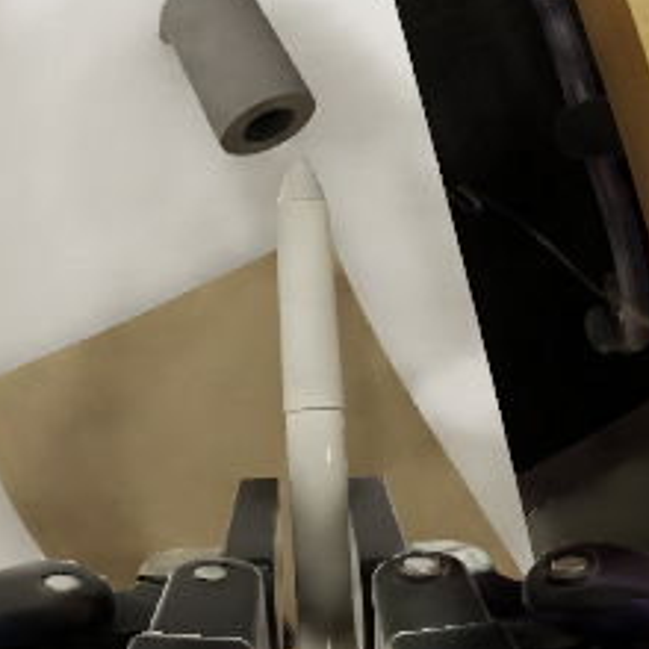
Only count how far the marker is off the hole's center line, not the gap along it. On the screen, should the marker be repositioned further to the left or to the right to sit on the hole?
It should be repositioned further to the left.

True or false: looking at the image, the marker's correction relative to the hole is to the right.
False

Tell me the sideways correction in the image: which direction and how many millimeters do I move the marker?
Left, 2 mm

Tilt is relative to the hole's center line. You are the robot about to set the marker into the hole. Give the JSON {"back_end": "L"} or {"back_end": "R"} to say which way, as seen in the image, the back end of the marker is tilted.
{"back_end": "L"}
